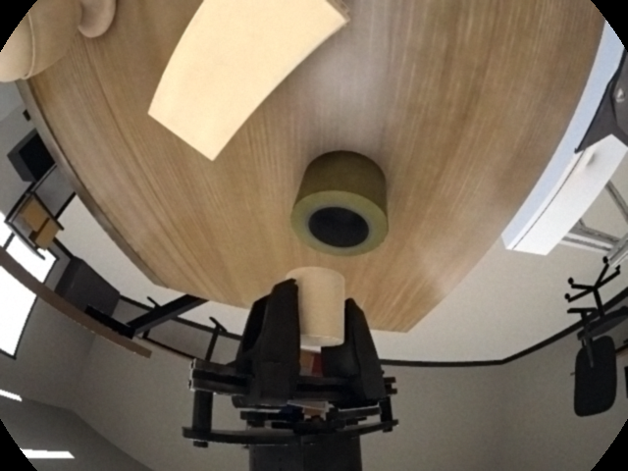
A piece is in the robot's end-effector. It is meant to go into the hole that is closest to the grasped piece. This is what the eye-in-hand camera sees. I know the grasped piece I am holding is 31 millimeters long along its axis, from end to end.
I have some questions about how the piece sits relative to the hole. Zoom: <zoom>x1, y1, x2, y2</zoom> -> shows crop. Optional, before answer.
<zoom>230, 140, 420, 330</zoom>
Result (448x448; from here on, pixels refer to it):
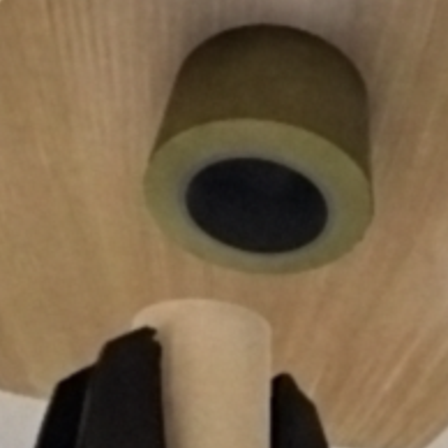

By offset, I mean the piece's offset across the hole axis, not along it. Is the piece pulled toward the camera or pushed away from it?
pushed

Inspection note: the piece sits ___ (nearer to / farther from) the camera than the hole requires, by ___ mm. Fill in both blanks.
Farther from, 7 mm
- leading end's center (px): (202, 328)
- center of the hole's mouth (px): (256, 209)
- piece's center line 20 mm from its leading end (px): (197, 422)
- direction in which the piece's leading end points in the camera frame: [0.05, -0.83, 0.55]
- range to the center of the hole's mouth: 13.2 cm
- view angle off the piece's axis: 66.3°
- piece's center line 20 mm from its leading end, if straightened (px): (184, 418)
